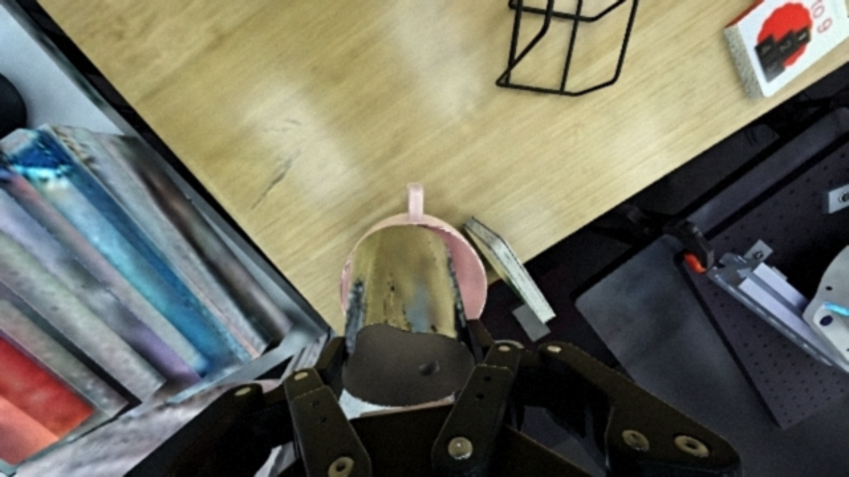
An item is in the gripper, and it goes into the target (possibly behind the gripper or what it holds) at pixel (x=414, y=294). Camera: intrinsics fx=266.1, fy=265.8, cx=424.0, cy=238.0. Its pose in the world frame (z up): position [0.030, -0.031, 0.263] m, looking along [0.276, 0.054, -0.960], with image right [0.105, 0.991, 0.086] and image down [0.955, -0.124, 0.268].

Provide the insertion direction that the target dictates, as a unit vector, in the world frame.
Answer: [0.00, 0.00, -1.00]
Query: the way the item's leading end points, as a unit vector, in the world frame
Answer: [-0.32, 0.01, -0.95]
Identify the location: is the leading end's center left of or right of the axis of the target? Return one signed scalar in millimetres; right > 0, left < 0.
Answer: -7.9
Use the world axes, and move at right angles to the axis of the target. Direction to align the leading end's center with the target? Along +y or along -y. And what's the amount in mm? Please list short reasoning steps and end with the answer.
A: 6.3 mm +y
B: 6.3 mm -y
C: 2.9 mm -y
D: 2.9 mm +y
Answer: Move right ≈ 7.9 mm, along [0.05, 1.00, 0.00]
Move farther from the camera ≈ 31.4 mm, along [1.00, -0.05, 0.00]
y: 7.9 × 1.0 + 31.4 × -0.05 = 6.3 mm
=> A
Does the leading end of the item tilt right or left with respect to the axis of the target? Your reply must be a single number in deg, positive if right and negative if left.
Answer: -1
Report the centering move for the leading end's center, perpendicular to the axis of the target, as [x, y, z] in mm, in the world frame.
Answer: [31.8, 6.2, 0.0]
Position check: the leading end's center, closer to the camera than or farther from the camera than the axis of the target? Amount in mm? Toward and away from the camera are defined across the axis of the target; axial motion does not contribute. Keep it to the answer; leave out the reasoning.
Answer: Closer, 31.4 mm
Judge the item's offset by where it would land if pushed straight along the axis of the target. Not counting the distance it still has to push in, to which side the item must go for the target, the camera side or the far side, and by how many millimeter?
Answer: To the far side, 31.4 mm.
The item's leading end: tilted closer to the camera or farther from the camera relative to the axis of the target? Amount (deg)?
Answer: Closer, 19°
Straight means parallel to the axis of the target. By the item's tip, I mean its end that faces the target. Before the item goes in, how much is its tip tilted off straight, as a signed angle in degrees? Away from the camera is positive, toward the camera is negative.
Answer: -19°
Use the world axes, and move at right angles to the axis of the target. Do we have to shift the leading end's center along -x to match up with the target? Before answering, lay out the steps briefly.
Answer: Move right ≈ 7.9 mm, along [0.05, 1.00, 0.00]
Move farther from the camera ≈ 31.4 mm, along [1.00, -0.05, 0.00]
x: 7.9 × 0.05 + 31.4 × 1.0 = 31.8 mm
=> No
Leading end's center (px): (403, 267)
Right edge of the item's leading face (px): (453, 263)
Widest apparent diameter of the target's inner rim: 144 px
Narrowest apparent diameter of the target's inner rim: 129 px
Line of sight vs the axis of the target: 28°
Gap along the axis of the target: 14.8 mm
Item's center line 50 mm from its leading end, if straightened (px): (403, 299)
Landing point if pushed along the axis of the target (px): (402, 260)
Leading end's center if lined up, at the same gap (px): (415, 303)
